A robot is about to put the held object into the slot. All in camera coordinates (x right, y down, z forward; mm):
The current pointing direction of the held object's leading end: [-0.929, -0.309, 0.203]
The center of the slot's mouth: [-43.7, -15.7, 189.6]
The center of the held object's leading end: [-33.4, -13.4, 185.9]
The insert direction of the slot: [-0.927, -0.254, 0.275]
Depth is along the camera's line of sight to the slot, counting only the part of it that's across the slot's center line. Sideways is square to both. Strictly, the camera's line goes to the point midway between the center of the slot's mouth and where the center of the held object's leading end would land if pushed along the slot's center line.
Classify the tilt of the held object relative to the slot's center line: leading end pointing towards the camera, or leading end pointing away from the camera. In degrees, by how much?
towards, 4°

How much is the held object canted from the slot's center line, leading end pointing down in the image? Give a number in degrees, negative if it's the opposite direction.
-3

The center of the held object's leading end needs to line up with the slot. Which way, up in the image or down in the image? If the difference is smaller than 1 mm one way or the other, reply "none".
none

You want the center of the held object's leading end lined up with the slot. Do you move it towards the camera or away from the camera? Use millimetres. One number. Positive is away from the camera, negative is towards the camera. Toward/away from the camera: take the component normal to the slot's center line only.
0.6
